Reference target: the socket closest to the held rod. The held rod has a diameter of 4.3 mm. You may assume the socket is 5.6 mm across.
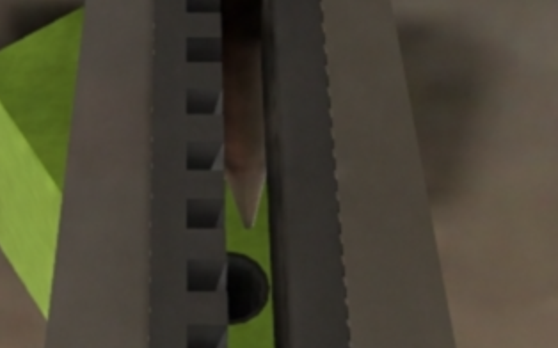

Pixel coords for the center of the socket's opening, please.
(229,287)
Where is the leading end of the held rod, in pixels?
(248,224)
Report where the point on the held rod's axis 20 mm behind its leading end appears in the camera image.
(242,118)
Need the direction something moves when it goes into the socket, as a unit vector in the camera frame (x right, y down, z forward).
[0.01, 0.64, 0.77]
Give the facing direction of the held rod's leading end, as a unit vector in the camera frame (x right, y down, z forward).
[0.07, 0.54, 0.84]
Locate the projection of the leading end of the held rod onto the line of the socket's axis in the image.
(230,264)
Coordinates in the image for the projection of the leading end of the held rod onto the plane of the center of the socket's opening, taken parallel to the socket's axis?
(246,248)
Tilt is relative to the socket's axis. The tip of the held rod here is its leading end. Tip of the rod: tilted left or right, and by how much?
Right by 3°
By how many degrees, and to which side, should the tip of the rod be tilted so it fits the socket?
3° to the left
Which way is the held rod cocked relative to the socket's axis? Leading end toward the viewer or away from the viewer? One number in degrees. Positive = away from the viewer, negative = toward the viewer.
7
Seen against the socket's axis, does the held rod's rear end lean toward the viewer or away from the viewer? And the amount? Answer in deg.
toward, 7°
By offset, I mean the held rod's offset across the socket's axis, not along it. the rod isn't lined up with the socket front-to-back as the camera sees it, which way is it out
back, away from the camera
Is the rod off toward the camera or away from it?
away
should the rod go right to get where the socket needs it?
no
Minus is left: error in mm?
1 mm
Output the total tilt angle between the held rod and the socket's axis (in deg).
8°
